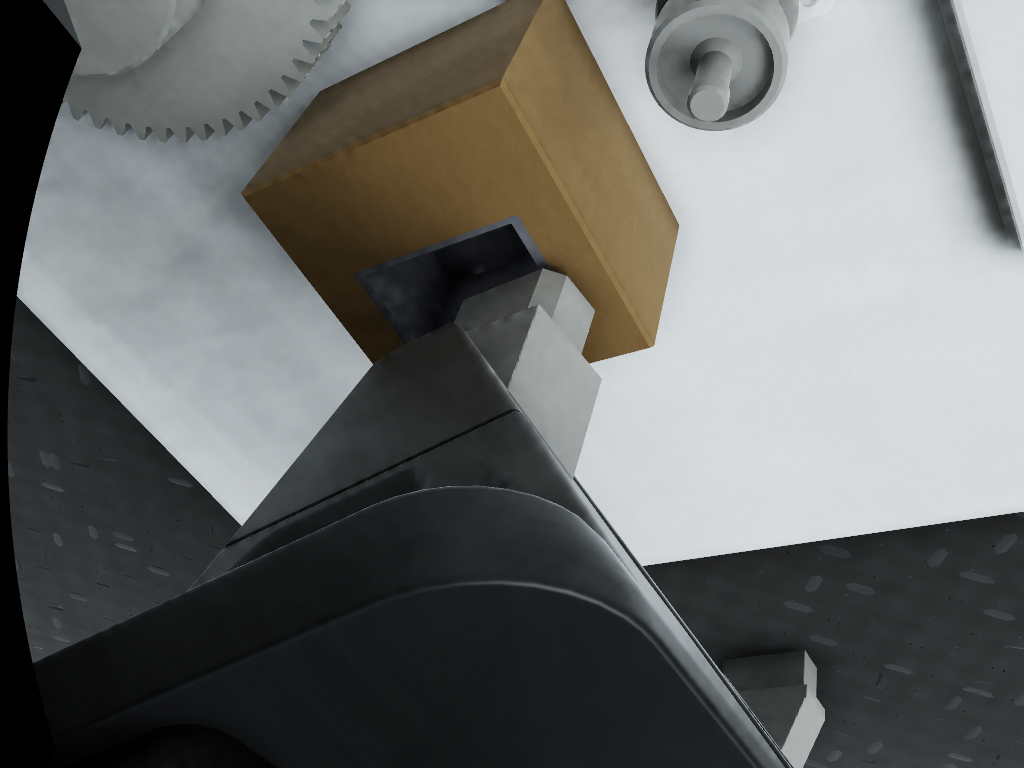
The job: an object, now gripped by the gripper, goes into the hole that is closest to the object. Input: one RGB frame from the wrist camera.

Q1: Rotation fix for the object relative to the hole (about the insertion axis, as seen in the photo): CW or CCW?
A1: CW

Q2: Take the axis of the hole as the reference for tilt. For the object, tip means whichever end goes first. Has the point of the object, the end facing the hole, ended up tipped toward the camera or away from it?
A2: Toward the camera

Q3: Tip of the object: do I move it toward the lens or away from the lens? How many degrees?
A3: Away from the lens, 5.0°

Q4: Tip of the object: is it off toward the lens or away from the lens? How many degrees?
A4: Toward the lens, 5.0°

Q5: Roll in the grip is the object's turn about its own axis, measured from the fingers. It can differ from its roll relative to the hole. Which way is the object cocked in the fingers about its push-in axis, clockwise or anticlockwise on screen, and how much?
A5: anticlockwise, 6.1°

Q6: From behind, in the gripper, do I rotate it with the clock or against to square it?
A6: with

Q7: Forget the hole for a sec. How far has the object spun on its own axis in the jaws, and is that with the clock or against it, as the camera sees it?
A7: 6.1 degrees against the clock

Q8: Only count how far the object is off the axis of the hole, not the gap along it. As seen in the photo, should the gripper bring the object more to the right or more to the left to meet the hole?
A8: It should bring it more to the left.

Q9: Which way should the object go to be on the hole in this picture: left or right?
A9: left
